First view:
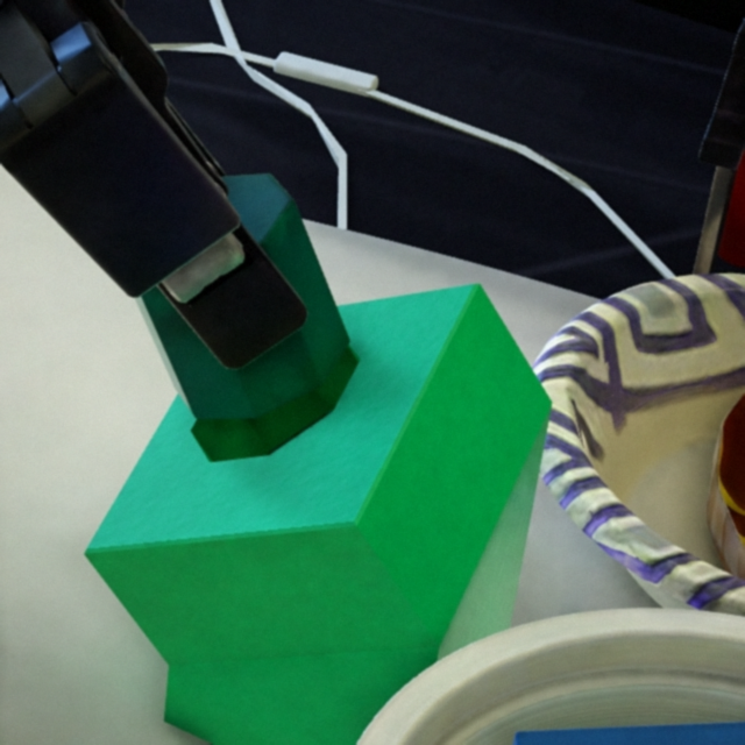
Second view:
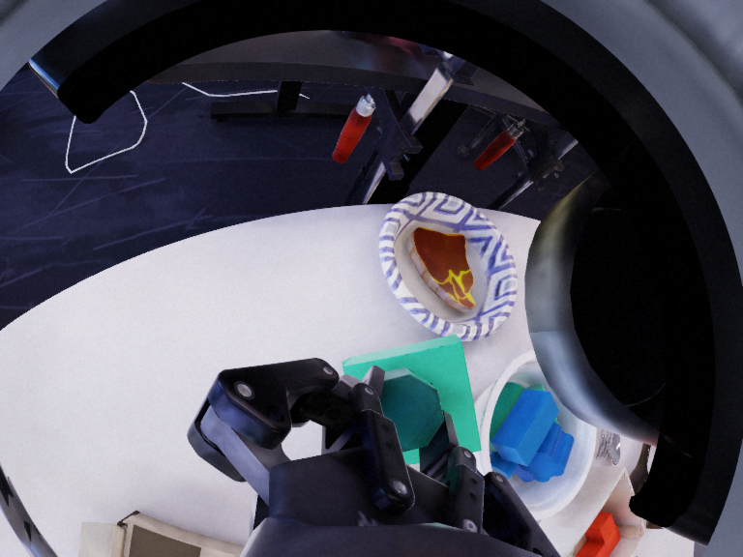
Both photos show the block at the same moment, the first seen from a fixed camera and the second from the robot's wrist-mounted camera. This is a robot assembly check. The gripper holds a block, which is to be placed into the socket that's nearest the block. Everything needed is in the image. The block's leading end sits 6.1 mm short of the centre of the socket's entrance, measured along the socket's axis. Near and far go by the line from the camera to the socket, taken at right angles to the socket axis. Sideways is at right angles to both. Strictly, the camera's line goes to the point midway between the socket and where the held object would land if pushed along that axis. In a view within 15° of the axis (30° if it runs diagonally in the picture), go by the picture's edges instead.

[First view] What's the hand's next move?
Swing the block's back end 10° to the left, pivoting on its leading end. Shift the block 2 mm to the left and 3 mm nearer to the camera. Then push it straight in.
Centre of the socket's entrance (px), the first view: [274, 395]
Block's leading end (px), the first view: [262, 366]
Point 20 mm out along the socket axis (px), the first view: [230, 330]
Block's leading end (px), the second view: [398, 400]
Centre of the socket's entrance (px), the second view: [402, 402]
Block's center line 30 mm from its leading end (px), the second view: [402, 411]
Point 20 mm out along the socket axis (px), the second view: [400, 413]
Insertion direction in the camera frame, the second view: [0.14, 0.04, 0.99]
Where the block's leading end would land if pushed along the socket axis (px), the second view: [399, 397]
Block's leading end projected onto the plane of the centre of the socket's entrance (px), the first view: [275, 385]
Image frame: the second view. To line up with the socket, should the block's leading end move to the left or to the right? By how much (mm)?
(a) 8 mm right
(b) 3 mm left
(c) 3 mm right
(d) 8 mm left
c
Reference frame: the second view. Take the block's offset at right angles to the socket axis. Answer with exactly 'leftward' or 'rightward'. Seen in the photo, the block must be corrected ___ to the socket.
rightward
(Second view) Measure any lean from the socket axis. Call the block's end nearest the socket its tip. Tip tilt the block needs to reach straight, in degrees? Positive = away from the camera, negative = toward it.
-8°
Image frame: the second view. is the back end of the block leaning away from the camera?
no
